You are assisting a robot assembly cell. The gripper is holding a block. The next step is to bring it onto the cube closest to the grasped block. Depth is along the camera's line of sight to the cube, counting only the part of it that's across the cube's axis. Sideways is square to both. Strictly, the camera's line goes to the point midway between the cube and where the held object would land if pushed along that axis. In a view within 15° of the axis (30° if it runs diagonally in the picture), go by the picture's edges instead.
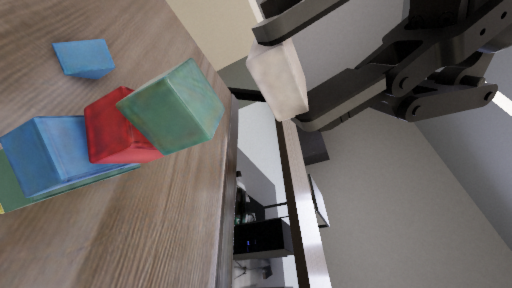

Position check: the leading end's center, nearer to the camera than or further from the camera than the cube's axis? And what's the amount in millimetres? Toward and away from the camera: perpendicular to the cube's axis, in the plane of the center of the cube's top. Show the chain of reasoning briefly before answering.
Leading end at (265, 79), cube at (202, 96)
Gap along the axis ≈ 28.0 mm
Pushed straight on, it lands at (215, 101)
Its miss has a component of 9.2 px further from the camera
Scale that way ≈ 0.96 px/mm
Offset = 9.2 / 0.96 = 9.6 mm
So: 9.6 mm further
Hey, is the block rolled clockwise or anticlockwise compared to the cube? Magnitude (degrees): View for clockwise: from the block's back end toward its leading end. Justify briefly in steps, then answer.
Across its leading end, its midline runs from (249, 46) to (278, 104)
Matched to the cube, that would run from (250, 45) to (278, 107)
So it's rolled about 8° anticlockwise
So: 8 deg anticlockwise
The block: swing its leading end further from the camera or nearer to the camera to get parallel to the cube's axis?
nearer
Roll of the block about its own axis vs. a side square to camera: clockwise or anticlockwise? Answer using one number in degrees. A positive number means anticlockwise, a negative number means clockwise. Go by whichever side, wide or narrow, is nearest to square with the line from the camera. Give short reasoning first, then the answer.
Across its leading end, its midline runs from (249, 46) to (278, 104)
Square to the camera, that would run from (253, 44) to (277, 110)
So it's rolled about 25° anticlockwise
So: 25
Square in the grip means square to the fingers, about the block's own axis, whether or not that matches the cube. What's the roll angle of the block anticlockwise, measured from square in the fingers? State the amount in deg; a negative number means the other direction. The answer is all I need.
8
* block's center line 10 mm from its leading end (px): (286, 70)
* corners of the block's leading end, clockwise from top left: (253, 34), (279, 89), (277, 123), (243, 62)
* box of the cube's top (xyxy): [164, 55, 226, 141]
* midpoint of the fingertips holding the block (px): (294, 74)
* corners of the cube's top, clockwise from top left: (164, 76), (193, 55), (226, 108), (212, 141)
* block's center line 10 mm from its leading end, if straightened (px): (286, 69)
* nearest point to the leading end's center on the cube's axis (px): (258, 70)
